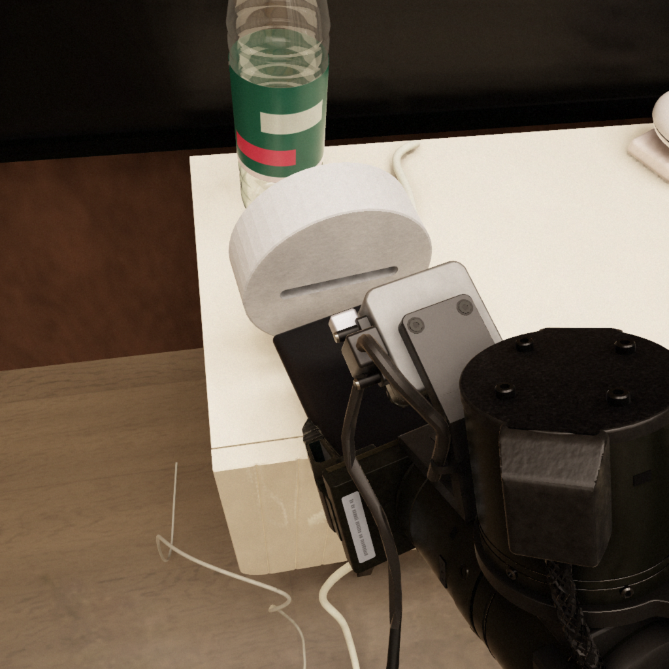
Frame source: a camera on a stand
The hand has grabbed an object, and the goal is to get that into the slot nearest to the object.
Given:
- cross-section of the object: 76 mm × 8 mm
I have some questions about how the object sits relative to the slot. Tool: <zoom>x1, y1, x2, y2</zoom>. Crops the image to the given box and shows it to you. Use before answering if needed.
<zoom>210, 230, 520, 540</zoom>
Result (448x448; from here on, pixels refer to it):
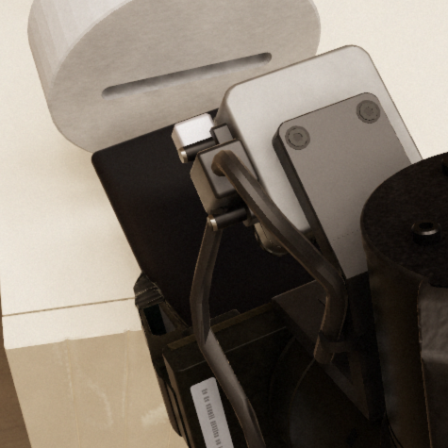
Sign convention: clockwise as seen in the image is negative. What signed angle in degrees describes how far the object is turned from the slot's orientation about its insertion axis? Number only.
3
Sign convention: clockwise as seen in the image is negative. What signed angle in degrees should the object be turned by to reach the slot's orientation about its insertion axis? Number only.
-3
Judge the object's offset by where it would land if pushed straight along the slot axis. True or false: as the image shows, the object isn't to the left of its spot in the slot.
False
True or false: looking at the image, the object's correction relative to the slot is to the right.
True
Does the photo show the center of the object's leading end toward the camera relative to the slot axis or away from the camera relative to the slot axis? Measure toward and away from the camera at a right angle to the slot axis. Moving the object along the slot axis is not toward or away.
Away
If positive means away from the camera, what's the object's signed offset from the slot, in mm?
+14 mm
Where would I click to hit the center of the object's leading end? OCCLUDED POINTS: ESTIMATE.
(169, 126)
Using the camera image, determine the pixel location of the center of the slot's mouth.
(188, 76)
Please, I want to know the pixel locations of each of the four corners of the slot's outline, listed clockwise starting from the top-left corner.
(101, 88), (273, 50), (270, 64), (101, 101)
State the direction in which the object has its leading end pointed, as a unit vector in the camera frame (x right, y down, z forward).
[-0.40, -0.76, 0.51]
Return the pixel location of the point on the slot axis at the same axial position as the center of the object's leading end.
(196, 96)
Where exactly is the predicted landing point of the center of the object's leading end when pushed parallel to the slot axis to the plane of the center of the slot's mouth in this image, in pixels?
(162, 106)
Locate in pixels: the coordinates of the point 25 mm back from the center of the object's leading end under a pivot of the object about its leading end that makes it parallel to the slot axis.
(187, 173)
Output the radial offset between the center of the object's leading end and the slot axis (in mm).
21
